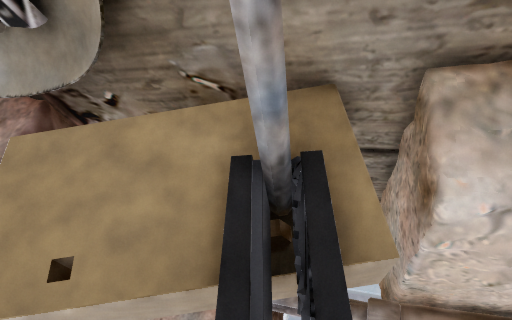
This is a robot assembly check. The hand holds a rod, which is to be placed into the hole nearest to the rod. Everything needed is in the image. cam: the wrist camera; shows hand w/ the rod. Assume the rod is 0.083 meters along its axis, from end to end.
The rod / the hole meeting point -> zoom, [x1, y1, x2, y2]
[190, 140, 330, 280]
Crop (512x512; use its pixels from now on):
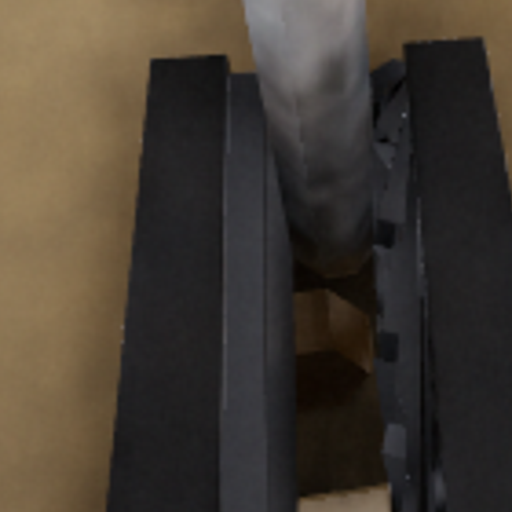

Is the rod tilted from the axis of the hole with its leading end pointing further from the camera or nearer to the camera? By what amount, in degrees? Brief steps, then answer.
Leading end at x=334, y=241
30 mm back along its center line: x=312, y=68
If it were straight, that would be at x=317, y=72
The difference has a component of 4.9 px further from the camera
At about 10.63 px/mm, that's 4.9 / 10.63 = 0.5 mm
Its tail end leans asin(0.5 / 30) = 1° that way, so its leading end points nearer to the camera
Answer: 1° nearer

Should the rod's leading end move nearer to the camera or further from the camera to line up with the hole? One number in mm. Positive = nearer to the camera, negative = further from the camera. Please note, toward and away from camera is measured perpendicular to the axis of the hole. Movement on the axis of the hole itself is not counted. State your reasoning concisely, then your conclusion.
Leading end at x=334, y=241, hole at x=310, y=348
Gap along the axis ≈ 4.5 mm
Pushed straight in, it lands at x=336, y=261
Its miss has a component of 84.2 px further from the camera
Scale that way ≈ 9.44 px/mm
Offset = 84.2 / 9.44 = 8.9 mm
Answer: 8.9

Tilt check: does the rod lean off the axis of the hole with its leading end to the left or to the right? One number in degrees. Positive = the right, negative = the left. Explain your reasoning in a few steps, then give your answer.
Leading end at x=334, y=241
30 mm back along its center line: x=312, y=68
If it were straight, that would be at x=317, y=72
The difference has a component of 5.1 px to the left
At about 12.82 px/mm, that's 5.1 / 12.82 = 0.4 mm
Its tail end leans asin(0.4 / 30) = 1° that way, so its leading end points to the right
Answer: 1

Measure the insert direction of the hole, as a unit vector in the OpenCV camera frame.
[0.11, 0.55, 0.83]

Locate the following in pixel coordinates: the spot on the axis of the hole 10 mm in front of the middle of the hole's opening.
x=304, y=308

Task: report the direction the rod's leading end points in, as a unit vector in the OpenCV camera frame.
[0.12, 0.56, 0.82]
